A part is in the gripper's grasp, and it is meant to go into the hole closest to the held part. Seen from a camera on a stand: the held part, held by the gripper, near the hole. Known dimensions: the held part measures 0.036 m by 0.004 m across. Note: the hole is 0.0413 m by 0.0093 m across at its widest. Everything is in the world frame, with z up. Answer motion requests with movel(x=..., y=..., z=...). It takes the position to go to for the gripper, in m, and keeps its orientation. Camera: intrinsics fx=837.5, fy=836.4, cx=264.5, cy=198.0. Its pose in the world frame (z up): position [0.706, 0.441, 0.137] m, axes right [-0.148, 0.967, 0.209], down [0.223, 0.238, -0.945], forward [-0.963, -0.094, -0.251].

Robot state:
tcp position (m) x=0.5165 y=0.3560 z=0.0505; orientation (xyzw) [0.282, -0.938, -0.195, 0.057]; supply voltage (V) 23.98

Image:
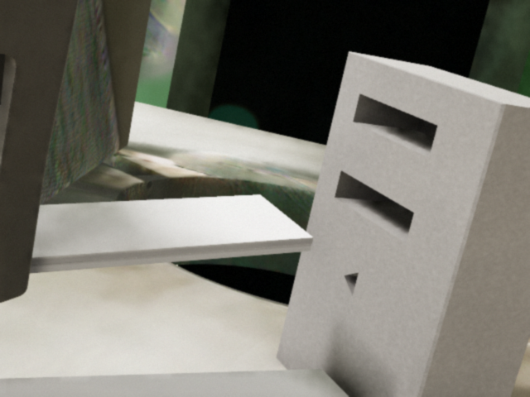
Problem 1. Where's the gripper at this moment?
x=0.5165 y=0.3560 z=0.0505
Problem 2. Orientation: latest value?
[0.282, -0.938, -0.195, 0.057]
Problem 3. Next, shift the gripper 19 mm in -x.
movel(x=0.4975, y=0.3560, z=0.0505)
